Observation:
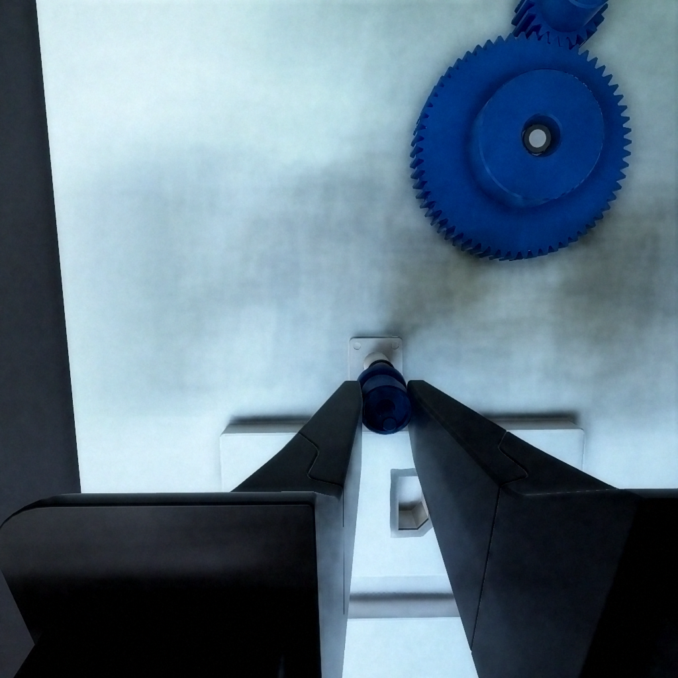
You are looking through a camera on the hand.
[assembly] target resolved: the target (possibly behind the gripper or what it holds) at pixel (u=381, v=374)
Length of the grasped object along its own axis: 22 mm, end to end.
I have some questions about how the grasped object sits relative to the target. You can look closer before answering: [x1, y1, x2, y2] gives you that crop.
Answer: [330, 330, 440, 440]
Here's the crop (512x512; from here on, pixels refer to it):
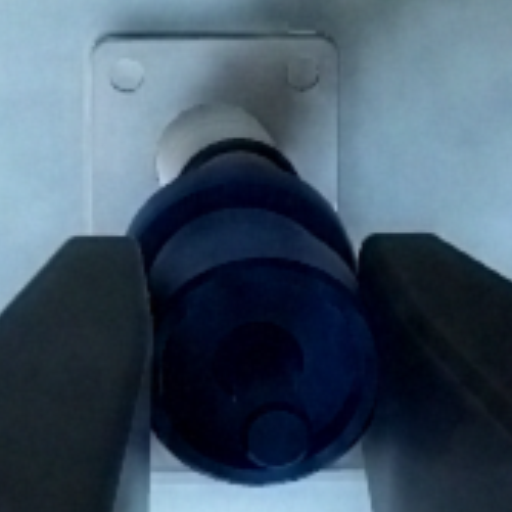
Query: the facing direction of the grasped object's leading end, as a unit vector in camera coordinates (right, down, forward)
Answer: [0.00, -0.26, 0.97]
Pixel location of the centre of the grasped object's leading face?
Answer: (234, 272)
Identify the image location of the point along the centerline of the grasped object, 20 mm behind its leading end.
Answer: (272, 417)
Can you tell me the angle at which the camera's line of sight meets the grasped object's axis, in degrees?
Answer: 23°
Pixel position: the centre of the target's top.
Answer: (239, 205)
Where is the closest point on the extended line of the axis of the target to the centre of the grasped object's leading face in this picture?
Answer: (242, 211)
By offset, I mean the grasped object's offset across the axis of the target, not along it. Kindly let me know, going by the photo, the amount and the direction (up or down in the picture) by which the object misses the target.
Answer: Down, 3.8 mm
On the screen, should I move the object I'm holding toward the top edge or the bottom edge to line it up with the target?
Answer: top
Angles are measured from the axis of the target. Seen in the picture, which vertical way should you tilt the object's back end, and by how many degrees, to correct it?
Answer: Up, 8°
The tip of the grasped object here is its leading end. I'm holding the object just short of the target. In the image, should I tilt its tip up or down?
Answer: Down
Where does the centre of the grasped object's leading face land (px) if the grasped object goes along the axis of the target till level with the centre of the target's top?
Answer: (231, 264)
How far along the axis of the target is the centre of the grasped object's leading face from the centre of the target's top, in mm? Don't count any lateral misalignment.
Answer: Hard to tell from nearly end-on: probably 0 to 12 mm. A look from the side would settle it.
